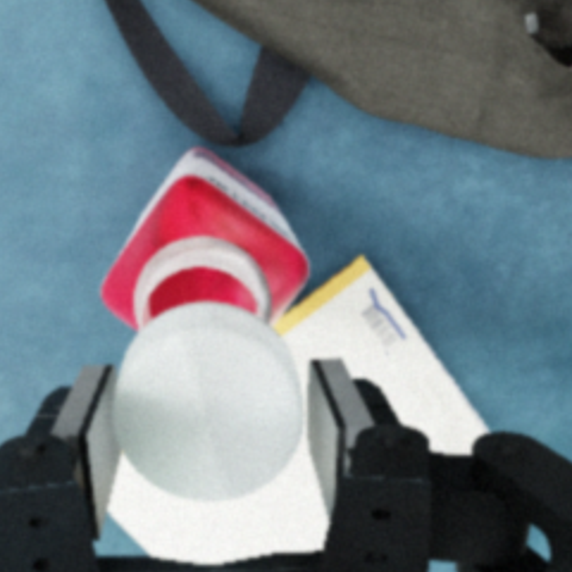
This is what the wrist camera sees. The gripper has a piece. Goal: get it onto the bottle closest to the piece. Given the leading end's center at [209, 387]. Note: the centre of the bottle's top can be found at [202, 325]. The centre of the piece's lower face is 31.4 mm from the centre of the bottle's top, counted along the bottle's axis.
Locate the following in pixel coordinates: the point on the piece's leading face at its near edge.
[210, 300]

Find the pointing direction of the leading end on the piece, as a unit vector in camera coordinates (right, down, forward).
[0.00, -0.23, 0.97]

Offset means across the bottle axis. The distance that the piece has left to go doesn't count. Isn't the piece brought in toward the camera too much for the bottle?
No

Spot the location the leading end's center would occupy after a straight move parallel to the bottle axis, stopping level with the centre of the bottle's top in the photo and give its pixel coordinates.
[209, 341]
